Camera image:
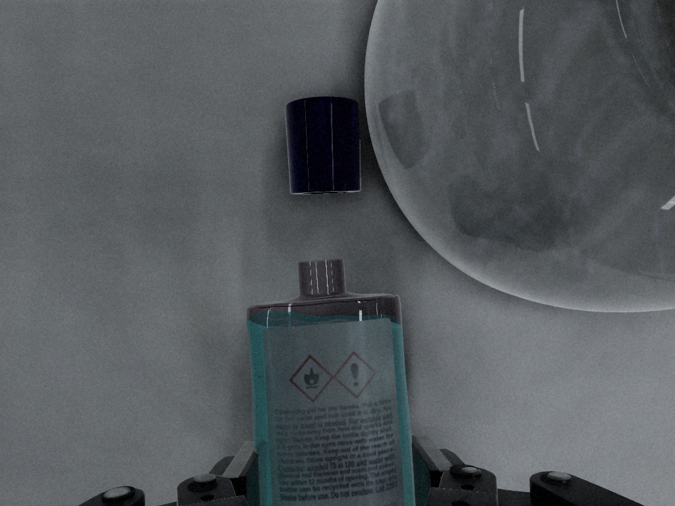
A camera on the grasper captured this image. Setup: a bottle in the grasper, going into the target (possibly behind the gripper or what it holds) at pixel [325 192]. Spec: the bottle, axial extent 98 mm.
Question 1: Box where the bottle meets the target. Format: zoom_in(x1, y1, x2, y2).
zoom_in(150, 156, 500, 506)
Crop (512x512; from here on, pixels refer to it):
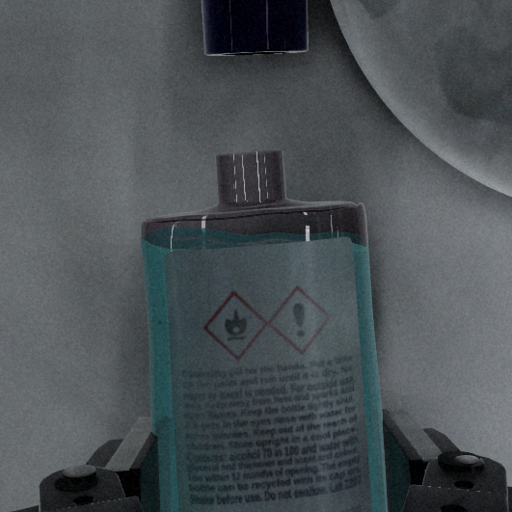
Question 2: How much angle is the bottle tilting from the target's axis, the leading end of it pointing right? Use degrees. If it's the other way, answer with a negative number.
-1
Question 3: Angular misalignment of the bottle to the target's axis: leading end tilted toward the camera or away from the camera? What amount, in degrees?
Away, 8°
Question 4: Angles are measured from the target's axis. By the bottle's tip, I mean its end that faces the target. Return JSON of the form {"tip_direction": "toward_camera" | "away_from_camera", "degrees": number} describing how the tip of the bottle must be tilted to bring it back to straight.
{"tip_direction": "toward_camera", "degrees": 8}
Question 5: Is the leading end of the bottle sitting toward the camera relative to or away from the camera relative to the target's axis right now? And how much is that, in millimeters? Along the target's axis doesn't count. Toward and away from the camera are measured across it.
Can't tell exactly from this view: somewhere between 5 mm toward and 16 mm away. I'd look again from closer, or from another side.
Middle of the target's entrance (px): [256, 52]
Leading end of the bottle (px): [249, 153]
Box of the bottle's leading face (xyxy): [215, 150, 283, 156]
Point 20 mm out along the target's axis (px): [262, 145]
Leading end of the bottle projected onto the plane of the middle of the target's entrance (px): [243, 53]
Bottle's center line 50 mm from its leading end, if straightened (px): [262, 370]
